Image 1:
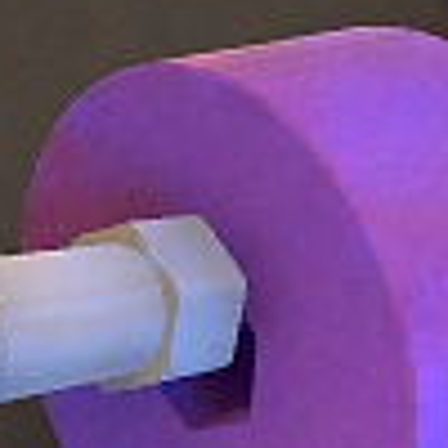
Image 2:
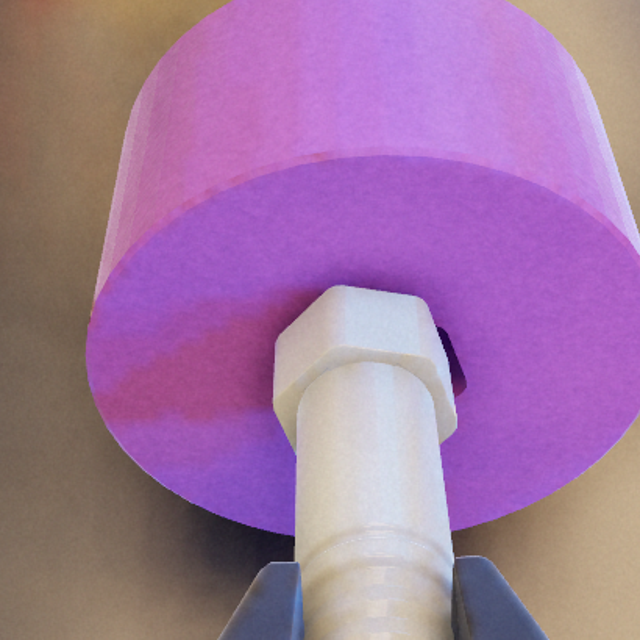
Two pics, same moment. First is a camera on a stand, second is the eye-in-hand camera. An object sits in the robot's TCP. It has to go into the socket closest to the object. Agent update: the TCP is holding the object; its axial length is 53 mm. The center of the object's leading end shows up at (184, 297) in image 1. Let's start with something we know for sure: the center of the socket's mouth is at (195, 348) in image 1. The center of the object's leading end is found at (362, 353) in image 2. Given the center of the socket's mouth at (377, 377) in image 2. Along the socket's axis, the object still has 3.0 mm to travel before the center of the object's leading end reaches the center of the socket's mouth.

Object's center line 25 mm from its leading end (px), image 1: (20, 325)
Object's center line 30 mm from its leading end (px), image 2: (373, 549)
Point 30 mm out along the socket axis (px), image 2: (391, 595)
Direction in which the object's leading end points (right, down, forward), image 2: [-0.04, -0.51, 0.86]
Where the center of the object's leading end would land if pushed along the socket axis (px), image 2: (361, 334)
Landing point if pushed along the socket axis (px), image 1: (203, 291)
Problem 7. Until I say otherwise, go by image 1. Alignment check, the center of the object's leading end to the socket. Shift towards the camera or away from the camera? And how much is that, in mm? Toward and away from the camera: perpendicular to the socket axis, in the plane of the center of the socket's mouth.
Away, 4.9 mm
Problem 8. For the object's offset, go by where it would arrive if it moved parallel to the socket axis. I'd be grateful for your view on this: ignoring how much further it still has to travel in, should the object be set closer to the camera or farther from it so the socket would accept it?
farther
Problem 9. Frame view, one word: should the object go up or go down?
down
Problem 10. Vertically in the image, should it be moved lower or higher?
Lower
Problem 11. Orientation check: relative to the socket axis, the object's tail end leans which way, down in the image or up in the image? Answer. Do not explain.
Up
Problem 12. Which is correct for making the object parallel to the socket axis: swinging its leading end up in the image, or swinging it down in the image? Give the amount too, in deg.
Up, 6 degrees
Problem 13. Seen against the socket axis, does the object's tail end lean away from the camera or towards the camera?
Towards
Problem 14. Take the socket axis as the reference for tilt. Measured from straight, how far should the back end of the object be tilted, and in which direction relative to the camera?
7°, away from the camera
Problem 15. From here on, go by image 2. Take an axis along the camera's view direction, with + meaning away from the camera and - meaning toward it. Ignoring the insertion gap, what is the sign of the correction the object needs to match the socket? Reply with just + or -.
+
